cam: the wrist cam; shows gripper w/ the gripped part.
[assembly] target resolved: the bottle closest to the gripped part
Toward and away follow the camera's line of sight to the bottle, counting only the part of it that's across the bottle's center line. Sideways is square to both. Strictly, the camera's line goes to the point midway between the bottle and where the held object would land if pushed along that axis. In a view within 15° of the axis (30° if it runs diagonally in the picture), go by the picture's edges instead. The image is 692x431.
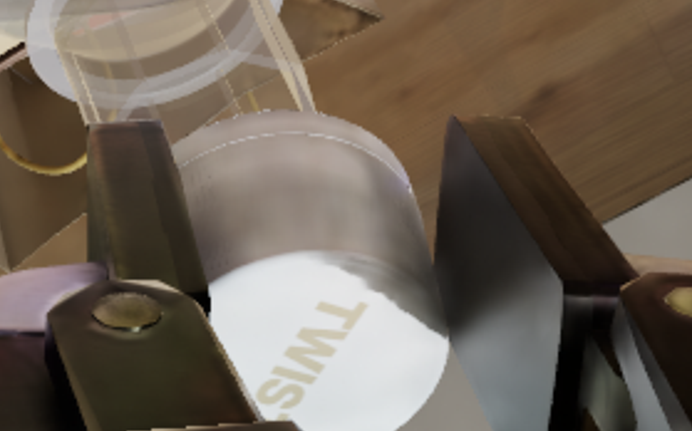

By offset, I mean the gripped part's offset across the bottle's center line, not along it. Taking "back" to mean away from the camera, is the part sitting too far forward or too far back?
too far back
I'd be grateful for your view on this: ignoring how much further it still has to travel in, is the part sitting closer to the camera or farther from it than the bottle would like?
farther
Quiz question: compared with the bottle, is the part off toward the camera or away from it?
Away from it
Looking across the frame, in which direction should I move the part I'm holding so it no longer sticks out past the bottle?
To the left.
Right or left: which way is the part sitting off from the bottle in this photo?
right
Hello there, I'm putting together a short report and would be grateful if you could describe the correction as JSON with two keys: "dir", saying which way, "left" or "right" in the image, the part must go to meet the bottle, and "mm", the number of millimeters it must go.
{"dir": "left", "mm": 1.5}
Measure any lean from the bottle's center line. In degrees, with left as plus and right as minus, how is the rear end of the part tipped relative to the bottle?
+6°
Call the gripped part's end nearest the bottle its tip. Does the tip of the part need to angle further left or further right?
Further left
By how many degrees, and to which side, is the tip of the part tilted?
6° to the right
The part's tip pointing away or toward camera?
away
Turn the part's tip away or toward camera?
toward
